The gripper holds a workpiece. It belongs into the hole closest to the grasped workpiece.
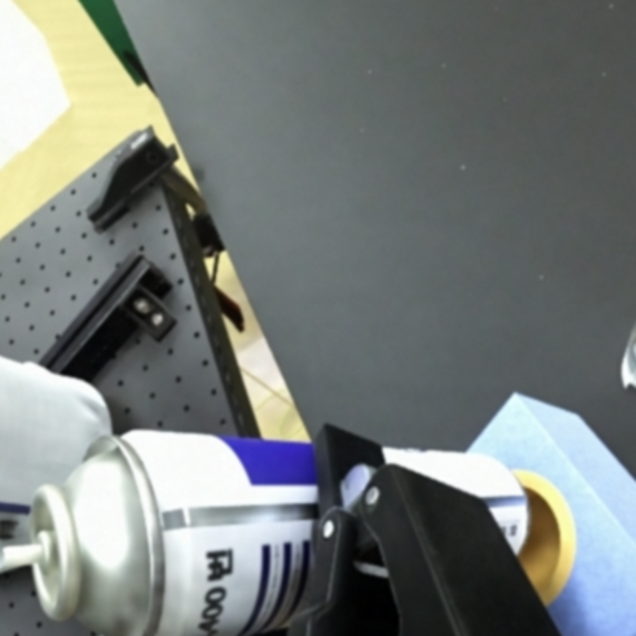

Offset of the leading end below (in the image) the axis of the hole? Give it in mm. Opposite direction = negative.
-12.2
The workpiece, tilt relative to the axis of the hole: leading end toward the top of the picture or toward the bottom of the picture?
Up
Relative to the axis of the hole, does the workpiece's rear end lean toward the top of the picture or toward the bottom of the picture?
Down
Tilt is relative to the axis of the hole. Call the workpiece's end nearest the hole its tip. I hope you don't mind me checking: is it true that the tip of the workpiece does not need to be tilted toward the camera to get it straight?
No
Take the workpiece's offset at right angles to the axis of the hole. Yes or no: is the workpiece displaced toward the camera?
No
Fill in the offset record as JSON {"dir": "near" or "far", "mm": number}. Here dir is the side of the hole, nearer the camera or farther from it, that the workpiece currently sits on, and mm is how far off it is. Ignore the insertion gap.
{"dir": "far", "mm": 3.0}
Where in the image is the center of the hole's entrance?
(508, 543)
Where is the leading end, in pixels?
(476, 516)
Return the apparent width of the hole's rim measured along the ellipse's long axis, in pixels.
118 px
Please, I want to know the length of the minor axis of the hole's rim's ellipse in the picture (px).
96 px
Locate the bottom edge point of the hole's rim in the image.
(502, 602)
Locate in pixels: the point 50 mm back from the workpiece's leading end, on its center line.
(410, 522)
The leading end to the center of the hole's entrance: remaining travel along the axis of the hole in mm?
22.2 mm
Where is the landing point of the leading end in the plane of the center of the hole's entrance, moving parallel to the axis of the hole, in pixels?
(505, 519)
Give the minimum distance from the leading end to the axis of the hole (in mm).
12.6 mm
